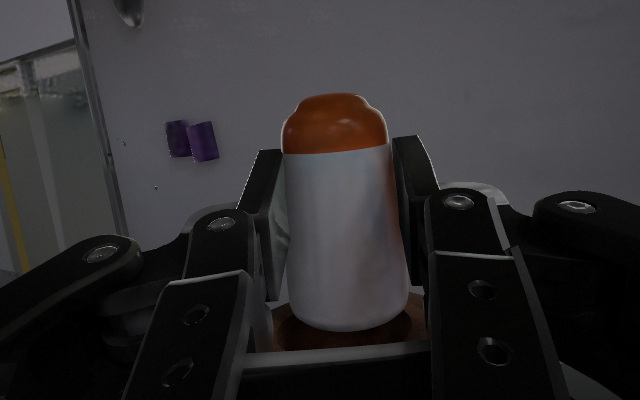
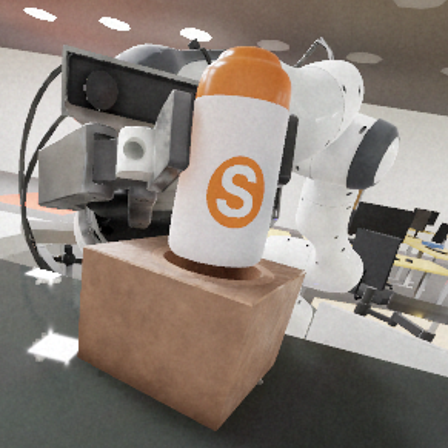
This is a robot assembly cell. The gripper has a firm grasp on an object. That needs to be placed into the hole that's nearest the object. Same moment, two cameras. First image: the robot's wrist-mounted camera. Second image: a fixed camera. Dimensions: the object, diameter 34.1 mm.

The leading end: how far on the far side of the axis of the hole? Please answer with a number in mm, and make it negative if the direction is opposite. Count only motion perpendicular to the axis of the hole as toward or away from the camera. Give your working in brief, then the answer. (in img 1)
Img 1: leading end at [349, 307], hole at [343, 325]
Img 2: leading end at [213, 257], hole at [212, 263]
Let g be the gap along the axis, d the offset away from img 1's camera, and s the offset to the right in img 1
s ≈ 2.3 mm
In img 1 it looks 4.9 mm out along the axis: 0.91 g + 0.42 d = 4.9
In img 2 it looks 2.1 mm out along the axis: 0.97 g - 0.21 d - 0.1 s = 2.1
Solving: g = 3.4 mm, d = 4.4 mm
Answer: 4.4
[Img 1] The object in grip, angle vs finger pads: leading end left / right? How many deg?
0°
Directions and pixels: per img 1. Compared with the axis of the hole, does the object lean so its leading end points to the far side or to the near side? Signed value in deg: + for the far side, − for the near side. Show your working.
If it were straight, the object would be seen about 67° from end-on
It's seen about 64° from end-on
Its tail end leans 67 - 64 = 3° to the near side, so its leading end points to the far side
Answer: 3
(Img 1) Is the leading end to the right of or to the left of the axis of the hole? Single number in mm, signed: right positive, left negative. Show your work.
Leading end at [349, 307], hole at [343, 325]
Gap along the axis ≈ 3.3 mm
Pushed straight in, it lands at [350, 317]
Its miss has a component of 8.2 px right
Scale that way ≈ 3.5 px/mm
Offset = 8.2 / 3.5 = 2.3 mm
Answer: 2.3
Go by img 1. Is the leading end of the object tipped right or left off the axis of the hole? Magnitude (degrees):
left, 1°
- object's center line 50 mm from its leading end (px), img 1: [333, 133]
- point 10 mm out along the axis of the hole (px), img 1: [339, 291]
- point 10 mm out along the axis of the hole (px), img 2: [218, 236]
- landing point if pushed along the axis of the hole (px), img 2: [211, 266]
